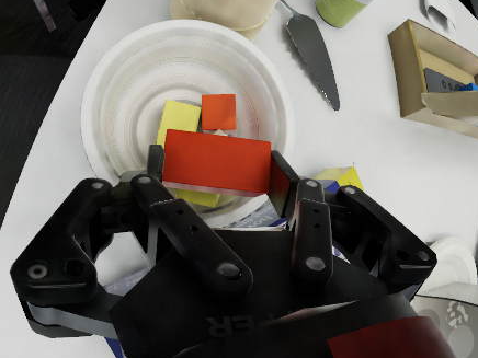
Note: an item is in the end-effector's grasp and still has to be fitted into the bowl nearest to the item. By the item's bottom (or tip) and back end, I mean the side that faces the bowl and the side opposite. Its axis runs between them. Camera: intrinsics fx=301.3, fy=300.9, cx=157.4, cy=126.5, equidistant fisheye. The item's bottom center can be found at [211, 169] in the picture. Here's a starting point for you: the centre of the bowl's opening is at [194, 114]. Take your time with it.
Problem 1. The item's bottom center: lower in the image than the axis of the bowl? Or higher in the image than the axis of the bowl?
Lower
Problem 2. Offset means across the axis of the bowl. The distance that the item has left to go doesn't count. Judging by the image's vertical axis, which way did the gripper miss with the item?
Down
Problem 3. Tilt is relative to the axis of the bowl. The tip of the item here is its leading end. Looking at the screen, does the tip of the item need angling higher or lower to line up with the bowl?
Higher
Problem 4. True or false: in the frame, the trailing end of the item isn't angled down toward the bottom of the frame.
True
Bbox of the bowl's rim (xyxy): [92, 28, 286, 218]
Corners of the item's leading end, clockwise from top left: [167, 141], [258, 152], [255, 198], [160, 186]
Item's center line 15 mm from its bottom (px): [214, 164]
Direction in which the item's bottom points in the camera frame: [0.04, 0.33, 0.94]
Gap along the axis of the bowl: 0.0146 m
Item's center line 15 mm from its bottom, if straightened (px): [217, 166]
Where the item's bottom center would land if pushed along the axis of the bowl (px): [206, 171]
